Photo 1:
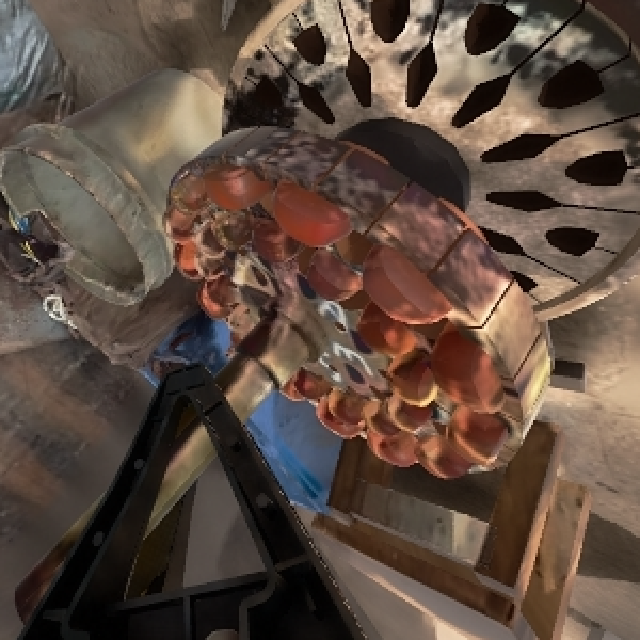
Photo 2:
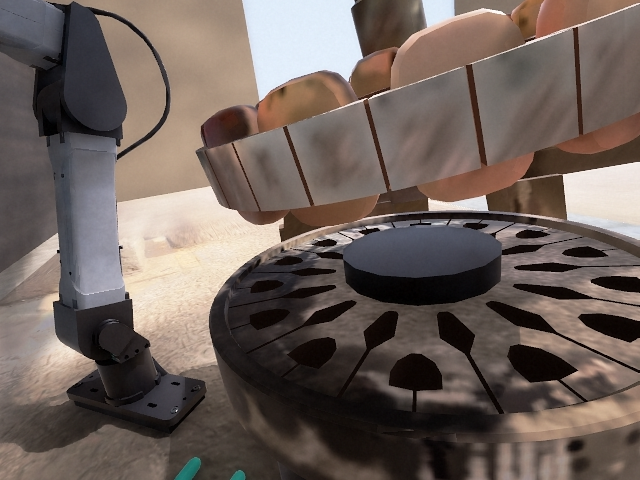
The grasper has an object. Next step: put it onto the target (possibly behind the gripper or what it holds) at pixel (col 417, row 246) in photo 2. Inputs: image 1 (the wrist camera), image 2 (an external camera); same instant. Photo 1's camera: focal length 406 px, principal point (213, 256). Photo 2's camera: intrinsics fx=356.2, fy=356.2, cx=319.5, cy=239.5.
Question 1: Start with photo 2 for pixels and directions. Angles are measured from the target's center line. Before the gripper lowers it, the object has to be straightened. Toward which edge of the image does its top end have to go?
Right
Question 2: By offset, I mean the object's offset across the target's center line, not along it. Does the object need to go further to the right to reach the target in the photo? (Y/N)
N
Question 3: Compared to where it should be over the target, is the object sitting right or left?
right
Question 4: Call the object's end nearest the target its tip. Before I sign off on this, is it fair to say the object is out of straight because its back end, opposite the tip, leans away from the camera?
No
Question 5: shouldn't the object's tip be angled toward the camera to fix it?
yes
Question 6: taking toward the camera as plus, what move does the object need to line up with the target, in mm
-11 mm
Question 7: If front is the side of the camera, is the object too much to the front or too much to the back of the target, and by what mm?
Too much to the front, 11 mm.
